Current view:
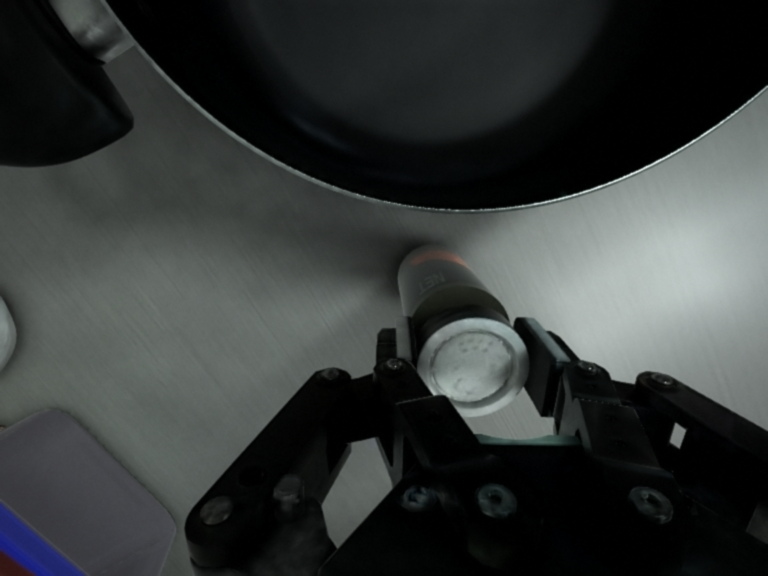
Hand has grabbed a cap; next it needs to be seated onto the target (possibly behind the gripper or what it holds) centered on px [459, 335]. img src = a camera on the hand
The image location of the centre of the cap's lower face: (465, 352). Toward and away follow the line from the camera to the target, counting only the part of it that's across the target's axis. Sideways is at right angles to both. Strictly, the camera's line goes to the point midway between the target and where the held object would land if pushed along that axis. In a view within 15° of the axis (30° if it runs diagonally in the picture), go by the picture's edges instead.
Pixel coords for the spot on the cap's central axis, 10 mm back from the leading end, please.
(470, 366)
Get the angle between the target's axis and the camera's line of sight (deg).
25.4
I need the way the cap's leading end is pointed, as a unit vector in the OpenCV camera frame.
[-0.01, -0.35, 0.94]
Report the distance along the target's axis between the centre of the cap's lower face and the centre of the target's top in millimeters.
5.1 mm
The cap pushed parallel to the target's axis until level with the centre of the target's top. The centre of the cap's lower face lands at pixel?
(462, 347)
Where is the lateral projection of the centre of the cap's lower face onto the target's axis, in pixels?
(461, 340)
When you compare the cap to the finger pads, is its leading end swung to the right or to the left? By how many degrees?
0.8° left
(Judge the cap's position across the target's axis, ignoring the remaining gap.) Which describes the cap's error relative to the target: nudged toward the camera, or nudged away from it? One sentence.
It's nudged away from the camera.
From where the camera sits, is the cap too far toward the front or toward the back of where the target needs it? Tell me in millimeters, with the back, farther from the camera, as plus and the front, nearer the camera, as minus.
+5.3 mm
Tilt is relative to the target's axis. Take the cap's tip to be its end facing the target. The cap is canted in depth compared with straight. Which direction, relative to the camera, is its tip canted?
Toward the camera
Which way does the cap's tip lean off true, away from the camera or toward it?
Toward
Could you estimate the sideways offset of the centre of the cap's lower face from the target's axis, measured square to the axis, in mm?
5.4
